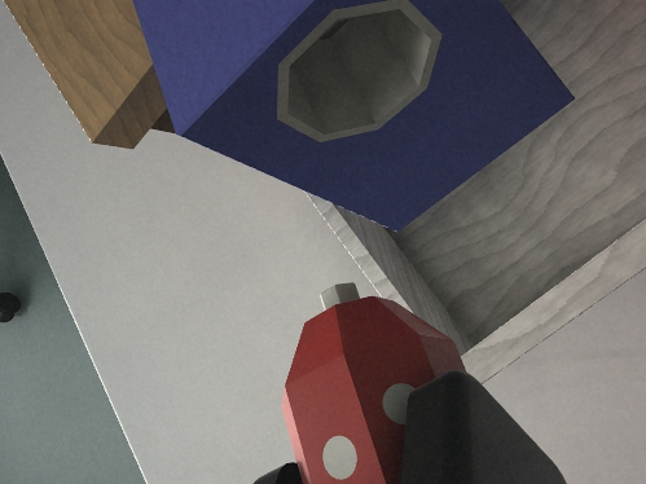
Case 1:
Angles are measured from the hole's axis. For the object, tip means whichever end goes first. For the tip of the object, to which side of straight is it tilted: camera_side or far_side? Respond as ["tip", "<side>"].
["tip", "camera_side"]
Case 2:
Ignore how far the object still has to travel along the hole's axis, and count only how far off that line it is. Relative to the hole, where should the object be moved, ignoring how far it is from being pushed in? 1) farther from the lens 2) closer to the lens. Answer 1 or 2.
2
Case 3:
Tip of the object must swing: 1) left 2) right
1
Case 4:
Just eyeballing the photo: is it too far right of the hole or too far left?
It's too far left.
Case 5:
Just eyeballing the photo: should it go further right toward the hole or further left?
It should go further right.
